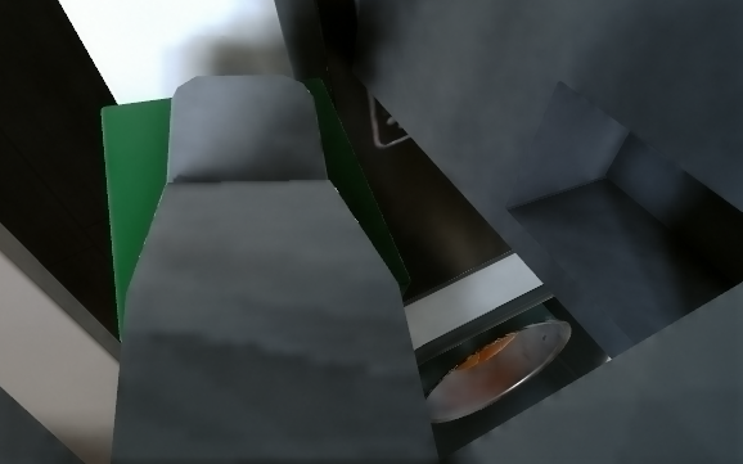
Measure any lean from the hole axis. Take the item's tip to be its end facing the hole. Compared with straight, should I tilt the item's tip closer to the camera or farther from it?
Farther from the camera.

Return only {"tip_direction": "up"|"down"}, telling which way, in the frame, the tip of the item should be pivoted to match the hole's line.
{"tip_direction": "up"}

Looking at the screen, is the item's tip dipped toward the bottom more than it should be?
Yes

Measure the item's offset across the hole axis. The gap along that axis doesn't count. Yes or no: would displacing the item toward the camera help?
Yes

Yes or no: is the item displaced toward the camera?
No

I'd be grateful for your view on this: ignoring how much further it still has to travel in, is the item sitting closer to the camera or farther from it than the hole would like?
farther

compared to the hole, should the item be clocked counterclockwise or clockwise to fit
counterclockwise

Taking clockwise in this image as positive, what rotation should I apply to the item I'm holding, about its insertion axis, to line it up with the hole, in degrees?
-9°

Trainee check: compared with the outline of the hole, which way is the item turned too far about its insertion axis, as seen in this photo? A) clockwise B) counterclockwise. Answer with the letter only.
A

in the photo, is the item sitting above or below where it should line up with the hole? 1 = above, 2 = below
1

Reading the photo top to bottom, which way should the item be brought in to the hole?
Toward the bottom

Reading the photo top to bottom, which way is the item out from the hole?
Toward the top
